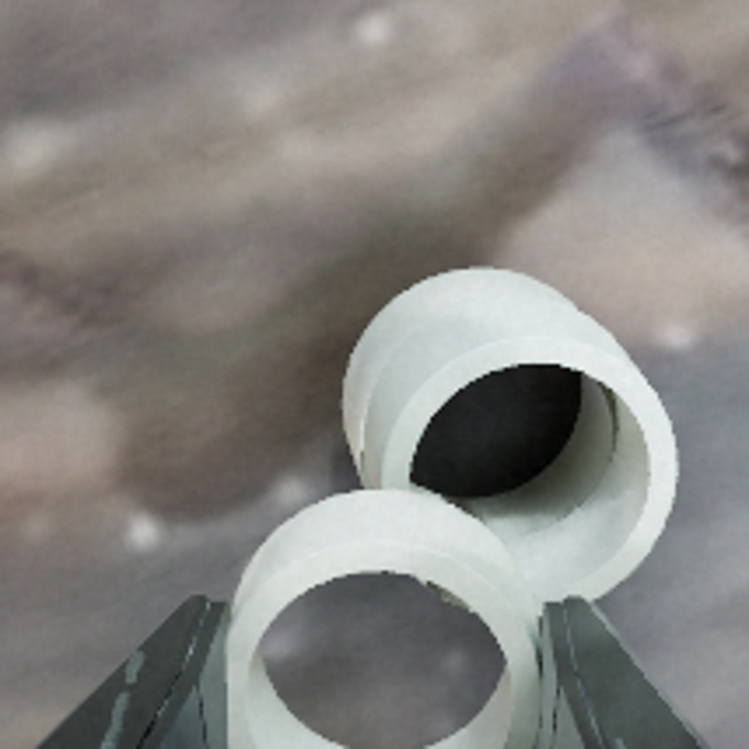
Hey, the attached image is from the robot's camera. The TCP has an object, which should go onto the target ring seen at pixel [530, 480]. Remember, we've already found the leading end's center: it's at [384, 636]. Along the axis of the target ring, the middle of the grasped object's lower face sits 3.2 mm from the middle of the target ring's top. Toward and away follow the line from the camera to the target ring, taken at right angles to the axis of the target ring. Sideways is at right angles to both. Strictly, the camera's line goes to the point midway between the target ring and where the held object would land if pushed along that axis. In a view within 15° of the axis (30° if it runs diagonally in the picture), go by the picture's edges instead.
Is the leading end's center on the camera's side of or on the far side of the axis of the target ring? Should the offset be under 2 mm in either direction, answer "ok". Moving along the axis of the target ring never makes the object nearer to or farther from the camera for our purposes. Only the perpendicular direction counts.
far side
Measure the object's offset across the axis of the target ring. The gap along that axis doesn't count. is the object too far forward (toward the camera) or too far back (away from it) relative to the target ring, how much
too far back, 5.2 mm
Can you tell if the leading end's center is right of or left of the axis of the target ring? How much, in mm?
13.4 mm left
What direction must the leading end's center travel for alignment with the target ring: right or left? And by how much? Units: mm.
13.4 mm right
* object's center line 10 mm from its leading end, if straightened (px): [404, 705]
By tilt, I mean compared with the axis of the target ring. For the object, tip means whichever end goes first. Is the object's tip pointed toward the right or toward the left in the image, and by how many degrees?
Toward the right, 7°
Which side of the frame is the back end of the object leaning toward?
Left
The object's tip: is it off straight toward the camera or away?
Away, by 7°.
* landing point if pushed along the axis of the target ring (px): [378, 616]
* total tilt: 10°
